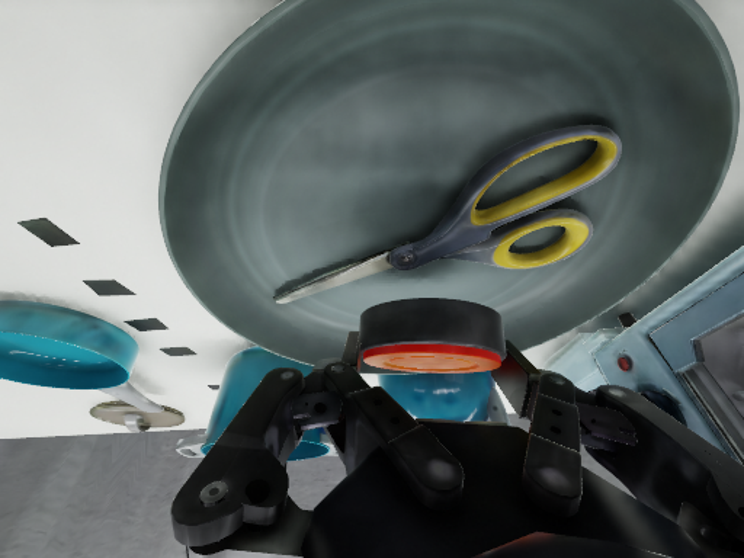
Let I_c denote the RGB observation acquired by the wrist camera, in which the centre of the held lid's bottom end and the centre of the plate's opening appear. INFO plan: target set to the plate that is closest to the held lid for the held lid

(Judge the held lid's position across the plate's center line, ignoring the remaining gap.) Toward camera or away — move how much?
10.5 mm toward the camera.
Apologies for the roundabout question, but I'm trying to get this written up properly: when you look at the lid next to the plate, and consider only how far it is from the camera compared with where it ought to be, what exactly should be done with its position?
Move it closer to the camera
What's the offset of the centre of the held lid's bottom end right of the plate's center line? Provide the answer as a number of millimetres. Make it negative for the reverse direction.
-2.7
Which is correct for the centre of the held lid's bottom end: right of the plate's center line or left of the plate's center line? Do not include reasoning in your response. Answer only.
left
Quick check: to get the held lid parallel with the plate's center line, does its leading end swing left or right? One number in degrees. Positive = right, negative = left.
-9
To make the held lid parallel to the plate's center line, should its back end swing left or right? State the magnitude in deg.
right, 9°
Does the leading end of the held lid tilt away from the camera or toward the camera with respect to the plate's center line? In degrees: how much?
toward, 14°
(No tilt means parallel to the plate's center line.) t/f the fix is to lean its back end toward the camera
true
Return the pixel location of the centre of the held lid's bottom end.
(428, 320)
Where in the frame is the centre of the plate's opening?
(427, 285)
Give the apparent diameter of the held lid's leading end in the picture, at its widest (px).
142 px
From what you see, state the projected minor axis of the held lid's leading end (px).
39 px
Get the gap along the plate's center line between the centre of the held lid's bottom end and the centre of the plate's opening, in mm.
15.4 mm
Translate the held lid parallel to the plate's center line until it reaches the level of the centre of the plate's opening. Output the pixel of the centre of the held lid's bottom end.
(424, 296)
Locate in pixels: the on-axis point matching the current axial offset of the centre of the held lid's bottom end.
(431, 309)
